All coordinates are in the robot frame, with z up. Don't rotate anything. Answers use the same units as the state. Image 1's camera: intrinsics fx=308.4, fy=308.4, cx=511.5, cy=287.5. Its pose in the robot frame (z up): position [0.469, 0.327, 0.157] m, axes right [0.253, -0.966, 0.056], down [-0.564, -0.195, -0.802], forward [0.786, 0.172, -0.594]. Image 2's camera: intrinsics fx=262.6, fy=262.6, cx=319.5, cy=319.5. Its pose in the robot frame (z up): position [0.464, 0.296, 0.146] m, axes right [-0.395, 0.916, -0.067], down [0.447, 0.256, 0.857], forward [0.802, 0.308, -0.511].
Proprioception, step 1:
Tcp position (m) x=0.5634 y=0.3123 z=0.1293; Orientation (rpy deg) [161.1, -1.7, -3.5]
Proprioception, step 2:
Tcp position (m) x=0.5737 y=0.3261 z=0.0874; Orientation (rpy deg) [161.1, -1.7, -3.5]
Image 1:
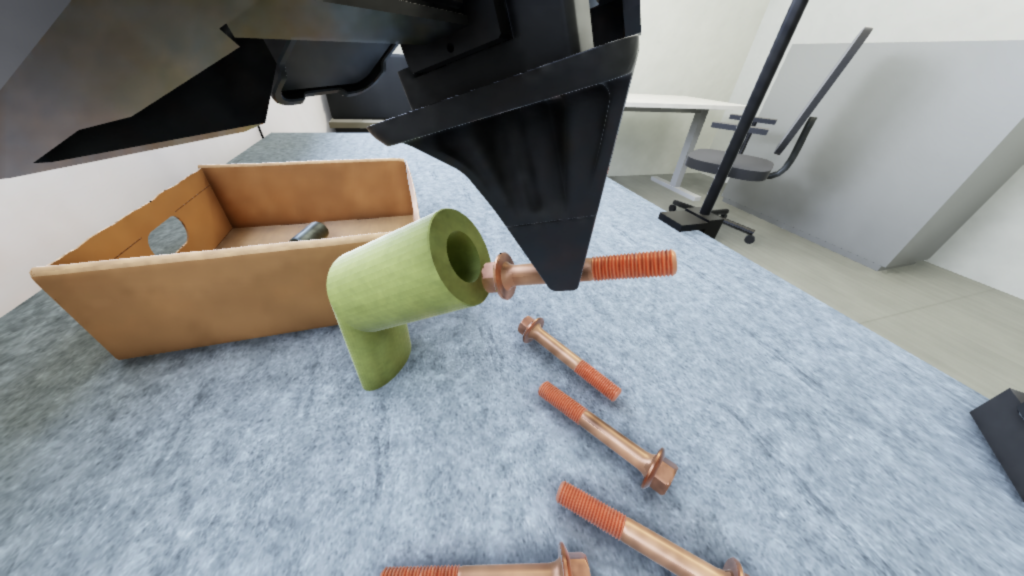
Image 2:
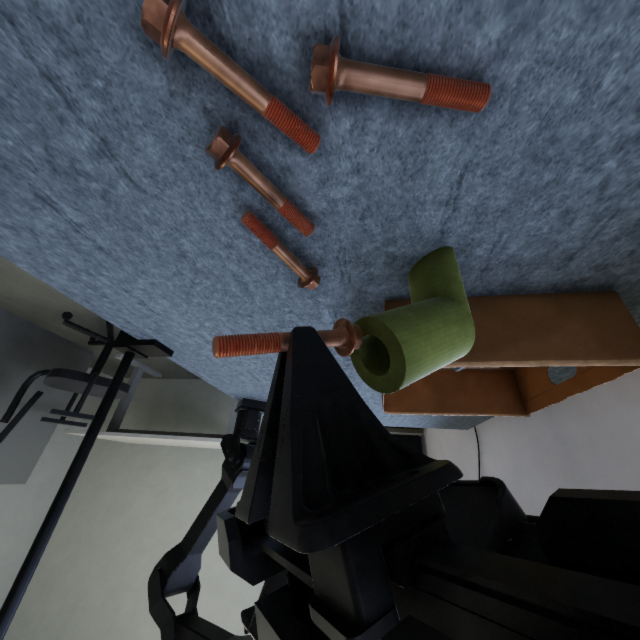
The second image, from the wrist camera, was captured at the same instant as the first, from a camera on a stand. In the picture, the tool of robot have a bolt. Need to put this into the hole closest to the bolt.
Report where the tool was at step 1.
x=0.5634 y=0.3123 z=0.1293
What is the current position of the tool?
x=0.5737 y=0.3261 z=0.0874
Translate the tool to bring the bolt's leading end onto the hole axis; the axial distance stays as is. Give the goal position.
x=0.5723 y=0.3328 z=0.0990
